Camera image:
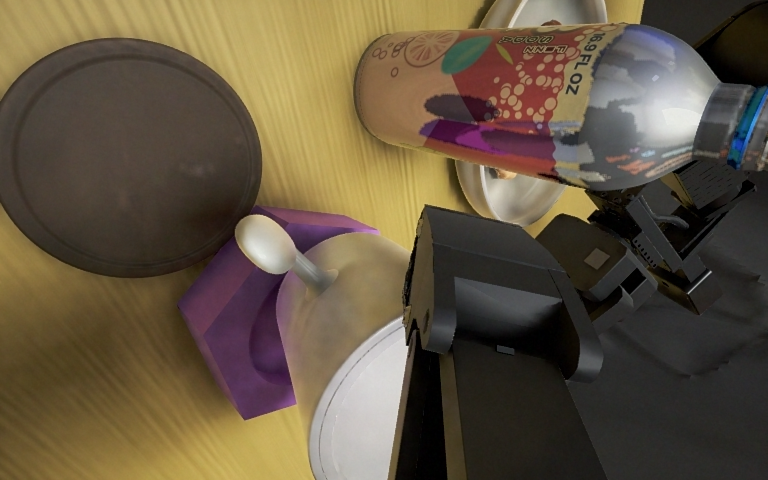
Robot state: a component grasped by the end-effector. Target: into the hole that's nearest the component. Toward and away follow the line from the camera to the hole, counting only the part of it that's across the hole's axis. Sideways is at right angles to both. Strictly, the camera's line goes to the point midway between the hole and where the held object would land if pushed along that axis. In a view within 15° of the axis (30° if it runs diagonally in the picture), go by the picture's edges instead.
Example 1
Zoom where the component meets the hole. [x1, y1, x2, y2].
[170, 50, 540, 420]
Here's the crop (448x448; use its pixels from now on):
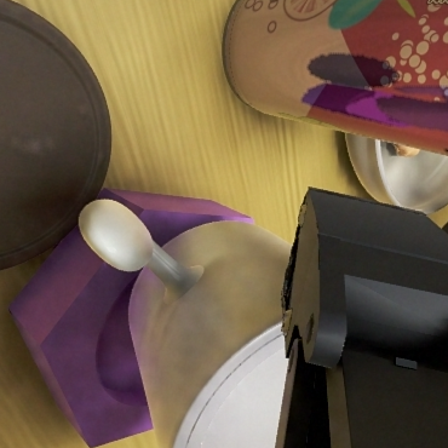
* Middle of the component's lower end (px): (217, 300)
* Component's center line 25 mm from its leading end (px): (236, 328)
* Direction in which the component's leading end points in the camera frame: [-0.39, -0.32, 0.87]
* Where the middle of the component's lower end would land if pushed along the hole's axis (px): (196, 287)
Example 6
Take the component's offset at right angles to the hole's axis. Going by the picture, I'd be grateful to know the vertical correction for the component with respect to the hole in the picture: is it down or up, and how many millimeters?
Down, 19.9 mm
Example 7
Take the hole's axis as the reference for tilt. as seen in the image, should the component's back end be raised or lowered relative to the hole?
it should be raised.
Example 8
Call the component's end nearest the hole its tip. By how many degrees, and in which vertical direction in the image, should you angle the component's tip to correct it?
13° down
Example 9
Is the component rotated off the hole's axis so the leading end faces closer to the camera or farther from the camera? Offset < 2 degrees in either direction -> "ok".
Farther
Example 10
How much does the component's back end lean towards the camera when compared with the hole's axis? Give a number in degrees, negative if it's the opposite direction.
+18
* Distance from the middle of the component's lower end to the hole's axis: 20.5 mm
